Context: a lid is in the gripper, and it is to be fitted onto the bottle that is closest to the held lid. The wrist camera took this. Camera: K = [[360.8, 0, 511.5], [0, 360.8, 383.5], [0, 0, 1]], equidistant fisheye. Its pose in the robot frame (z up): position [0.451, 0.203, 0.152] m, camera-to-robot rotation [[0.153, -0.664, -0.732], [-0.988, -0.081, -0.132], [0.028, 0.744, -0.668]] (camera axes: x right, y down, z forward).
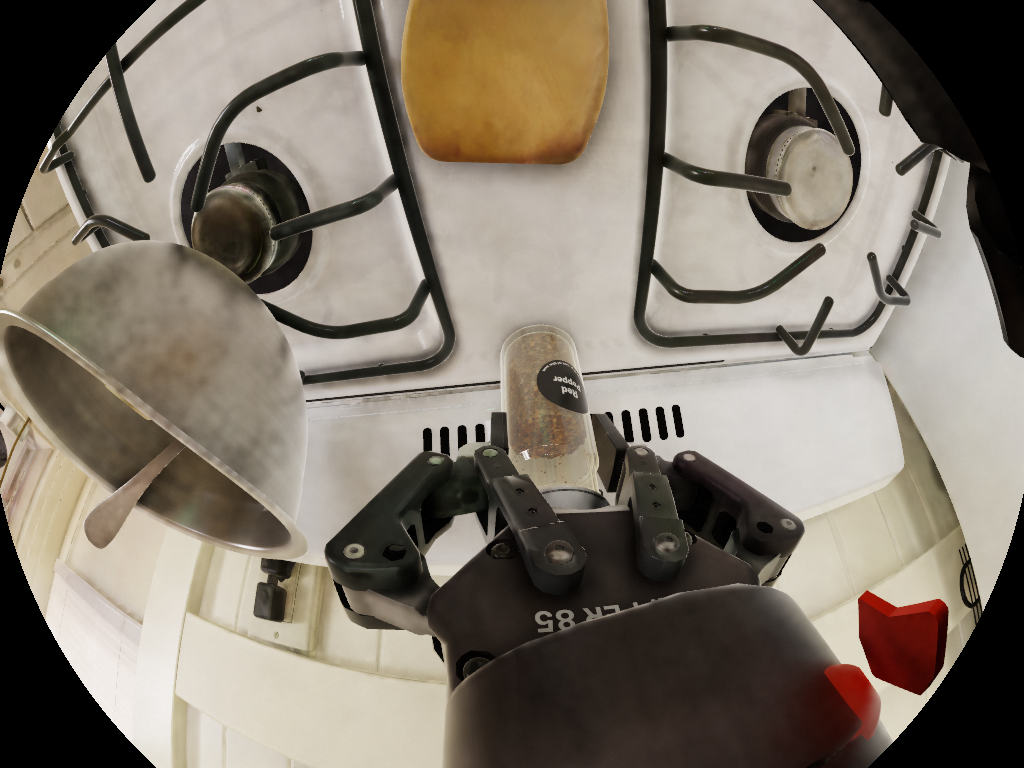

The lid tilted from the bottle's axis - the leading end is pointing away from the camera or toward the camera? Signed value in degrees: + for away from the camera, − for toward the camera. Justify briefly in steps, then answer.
If it were straight, the lid would be seen about 71° from end-on
It's seen about 52° from end-on
Its tail end leans 71 - 52 = 19° toward the camera, so its leading end points away from the camera
So: 19
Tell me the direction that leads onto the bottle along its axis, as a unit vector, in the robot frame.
[0.00, 0.00, -1.00]
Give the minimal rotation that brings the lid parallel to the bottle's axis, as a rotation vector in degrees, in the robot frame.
[2, -19, 0]
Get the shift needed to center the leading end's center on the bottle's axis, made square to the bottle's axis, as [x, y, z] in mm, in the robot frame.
[0.0, 0.5, 0.0]
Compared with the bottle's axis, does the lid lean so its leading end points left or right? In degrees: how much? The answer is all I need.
3° left
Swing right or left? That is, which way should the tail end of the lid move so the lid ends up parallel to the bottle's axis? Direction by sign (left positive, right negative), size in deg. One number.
3
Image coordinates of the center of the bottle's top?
(553, 502)
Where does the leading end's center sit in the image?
(557, 523)
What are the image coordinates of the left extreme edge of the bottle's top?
(507, 506)
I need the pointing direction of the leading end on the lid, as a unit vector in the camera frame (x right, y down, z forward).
[-0.04, -0.48, 0.88]
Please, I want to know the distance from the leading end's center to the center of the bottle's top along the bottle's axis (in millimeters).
9.5
